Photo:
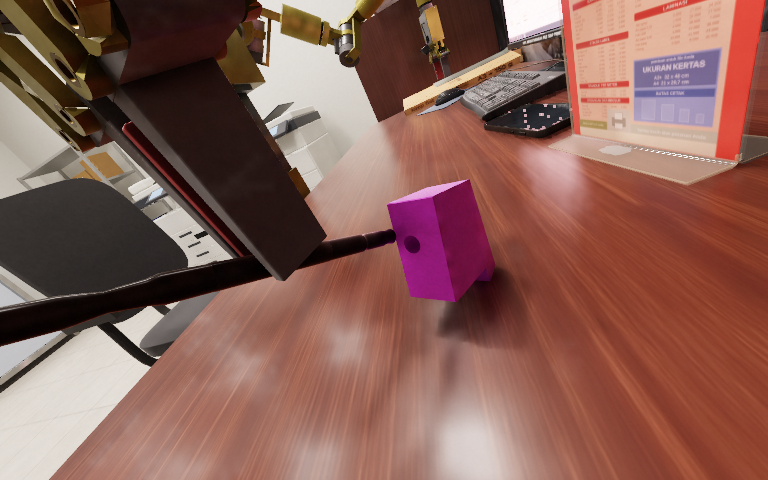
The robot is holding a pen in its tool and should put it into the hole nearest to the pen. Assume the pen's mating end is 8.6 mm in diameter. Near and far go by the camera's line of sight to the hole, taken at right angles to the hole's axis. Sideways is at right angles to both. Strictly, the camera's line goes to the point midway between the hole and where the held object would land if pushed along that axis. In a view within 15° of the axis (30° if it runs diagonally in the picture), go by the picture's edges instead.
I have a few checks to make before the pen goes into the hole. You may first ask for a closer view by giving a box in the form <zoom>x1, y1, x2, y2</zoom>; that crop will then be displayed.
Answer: <zoom>340, 180, 440, 280</zoom>
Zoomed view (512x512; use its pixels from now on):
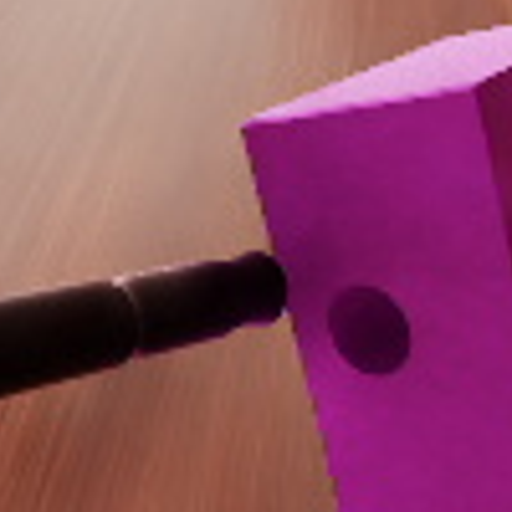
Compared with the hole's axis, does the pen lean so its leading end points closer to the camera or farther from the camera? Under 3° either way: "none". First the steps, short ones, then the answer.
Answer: If it were straight, the pen would be seen about 43° from end-on
It's seen about 39° from end-on
Its back end leans 43 - 39 = 4° closer to the camera, so its leading end points farther from the camera
So: farther
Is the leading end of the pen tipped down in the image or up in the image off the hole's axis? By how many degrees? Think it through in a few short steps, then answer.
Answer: Leading end at [262, 287]
30 mm back along its center line: [57, 335]
If it were straight, that would be at [67, 395]
The difference has a component of 56.2 px up in the image
At about 11.0 px/mm, that's 56.2 / 11.0 = 5.1 mm
Its back end leans asin(5.1 / 30) = 10° that way, so its leading end points down in the image
So: down, 10°
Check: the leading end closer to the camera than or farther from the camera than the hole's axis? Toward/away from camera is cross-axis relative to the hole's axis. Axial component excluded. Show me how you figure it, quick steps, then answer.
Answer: Leading end at [262, 287], hole at [368, 330]
Gap along the axis ≈ 3.4 mm
Pushed straight in, it lands at [281, 276]
Its miss has a component of 46.5 px farther from the camera
Scale that way ≈ 7.12 px/mm
Offset = 46.5 / 7.12 = 6.5 mm
So: farther
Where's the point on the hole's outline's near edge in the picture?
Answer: [402, 311]
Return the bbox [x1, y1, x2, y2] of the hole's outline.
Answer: [327, 284, 410, 376]
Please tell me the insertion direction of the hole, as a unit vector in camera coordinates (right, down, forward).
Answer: [0.61, -0.34, 0.71]
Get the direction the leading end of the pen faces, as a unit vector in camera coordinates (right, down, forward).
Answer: [0.64, -0.16, 0.75]
